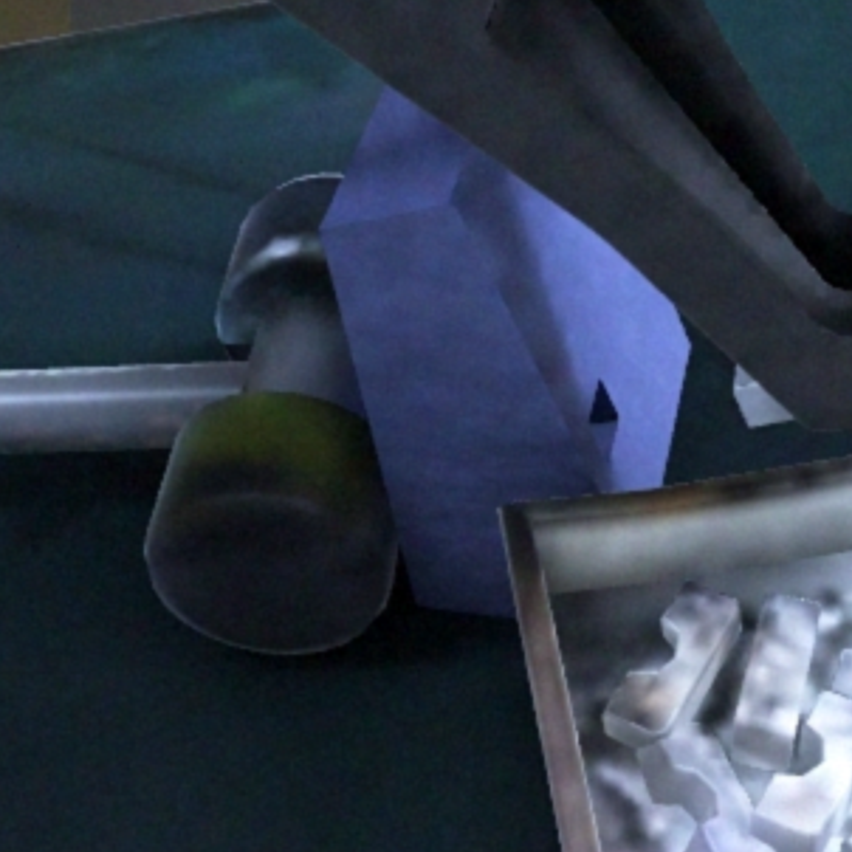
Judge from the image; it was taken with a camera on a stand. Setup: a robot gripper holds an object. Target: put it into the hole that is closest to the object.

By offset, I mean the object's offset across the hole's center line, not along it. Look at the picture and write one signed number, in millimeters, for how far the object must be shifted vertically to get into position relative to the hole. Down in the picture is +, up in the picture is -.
+2 mm

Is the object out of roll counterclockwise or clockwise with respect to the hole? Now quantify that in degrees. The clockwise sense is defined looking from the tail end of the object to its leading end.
0°

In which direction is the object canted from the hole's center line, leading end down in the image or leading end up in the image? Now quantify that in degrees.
down, 4°

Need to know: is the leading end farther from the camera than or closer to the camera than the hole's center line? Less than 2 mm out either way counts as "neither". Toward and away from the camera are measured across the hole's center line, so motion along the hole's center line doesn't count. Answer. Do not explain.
closer

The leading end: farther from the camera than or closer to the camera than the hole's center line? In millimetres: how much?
closer, 6 mm

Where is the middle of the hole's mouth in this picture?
[603, 421]

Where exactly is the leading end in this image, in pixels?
[743, 387]

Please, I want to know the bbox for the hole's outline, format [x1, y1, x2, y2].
[587, 376, 619, 466]

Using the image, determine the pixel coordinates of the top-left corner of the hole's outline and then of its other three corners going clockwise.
[599, 376], [619, 418], [608, 466], [587, 424]

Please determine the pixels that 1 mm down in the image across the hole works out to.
9.5

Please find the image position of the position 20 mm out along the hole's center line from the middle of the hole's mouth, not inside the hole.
[790, 398]

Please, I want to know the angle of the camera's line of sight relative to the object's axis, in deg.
74°

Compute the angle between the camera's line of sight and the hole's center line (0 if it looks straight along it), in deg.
69°

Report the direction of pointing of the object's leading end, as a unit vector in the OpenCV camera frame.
[-0.90, 0.17, 0.41]

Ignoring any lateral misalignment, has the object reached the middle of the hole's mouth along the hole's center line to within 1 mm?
no

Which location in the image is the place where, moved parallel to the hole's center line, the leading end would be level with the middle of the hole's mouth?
[581, 408]

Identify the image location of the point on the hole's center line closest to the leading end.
[761, 401]
